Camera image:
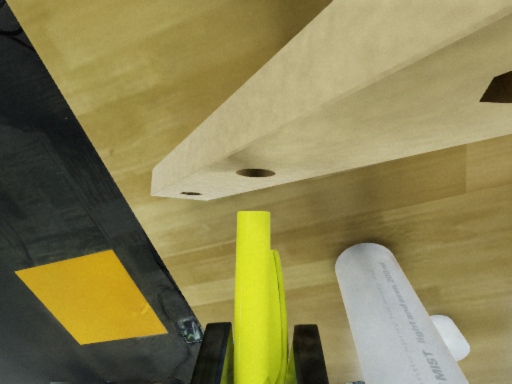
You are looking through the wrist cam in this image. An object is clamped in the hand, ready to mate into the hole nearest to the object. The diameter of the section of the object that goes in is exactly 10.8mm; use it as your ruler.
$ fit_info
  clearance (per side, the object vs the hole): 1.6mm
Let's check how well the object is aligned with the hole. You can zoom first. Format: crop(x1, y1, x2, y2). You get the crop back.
crop(160, 90, 370, 300)
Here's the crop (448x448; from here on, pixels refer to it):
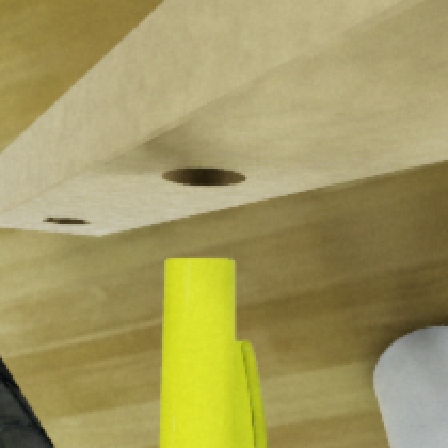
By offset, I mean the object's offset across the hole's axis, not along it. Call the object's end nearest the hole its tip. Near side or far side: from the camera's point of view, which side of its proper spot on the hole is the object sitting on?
Near side
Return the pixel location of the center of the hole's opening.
x=203, y=177
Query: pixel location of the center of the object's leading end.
x=200, y=259
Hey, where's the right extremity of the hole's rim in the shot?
x=246, y=179
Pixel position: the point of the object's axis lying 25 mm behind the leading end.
x=199, y=430
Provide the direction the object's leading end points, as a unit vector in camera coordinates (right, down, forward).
[0.00, -0.99, 0.13]
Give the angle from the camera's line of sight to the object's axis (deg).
87°
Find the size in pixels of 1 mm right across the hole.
6.1
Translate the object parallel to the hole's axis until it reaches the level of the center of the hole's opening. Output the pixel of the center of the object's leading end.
x=202, y=171
